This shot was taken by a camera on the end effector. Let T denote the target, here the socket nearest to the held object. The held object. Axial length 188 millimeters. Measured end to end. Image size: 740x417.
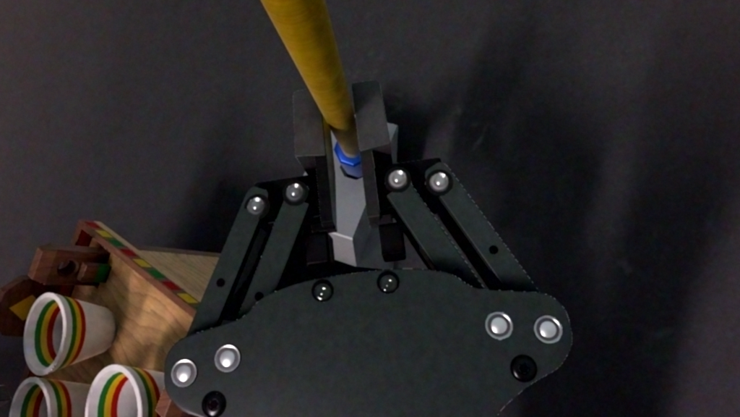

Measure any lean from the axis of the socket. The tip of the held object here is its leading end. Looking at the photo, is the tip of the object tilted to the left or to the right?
To the right.

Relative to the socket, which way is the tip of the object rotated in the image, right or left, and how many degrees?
Right, 2.4 degrees

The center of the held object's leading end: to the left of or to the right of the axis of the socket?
right

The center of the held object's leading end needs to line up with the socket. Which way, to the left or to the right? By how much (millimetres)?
1.3 mm left

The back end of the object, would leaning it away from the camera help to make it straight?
Yes

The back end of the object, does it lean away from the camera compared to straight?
No

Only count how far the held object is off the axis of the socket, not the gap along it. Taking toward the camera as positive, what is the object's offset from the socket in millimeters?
8.0 mm

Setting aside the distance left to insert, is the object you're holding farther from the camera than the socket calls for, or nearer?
Nearer
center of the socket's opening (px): [355, 166]
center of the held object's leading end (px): [357, 162]
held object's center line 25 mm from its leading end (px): [354, 154]
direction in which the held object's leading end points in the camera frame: [0.03, 0.04, 1.00]
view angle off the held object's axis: 8.2 degrees

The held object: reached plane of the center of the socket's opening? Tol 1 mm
no
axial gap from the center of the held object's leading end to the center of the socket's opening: 15.8 mm
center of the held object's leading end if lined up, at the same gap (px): [353, 148]
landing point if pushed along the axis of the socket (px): [359, 179]
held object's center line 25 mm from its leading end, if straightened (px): [354, 130]
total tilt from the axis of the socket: 25.4 degrees
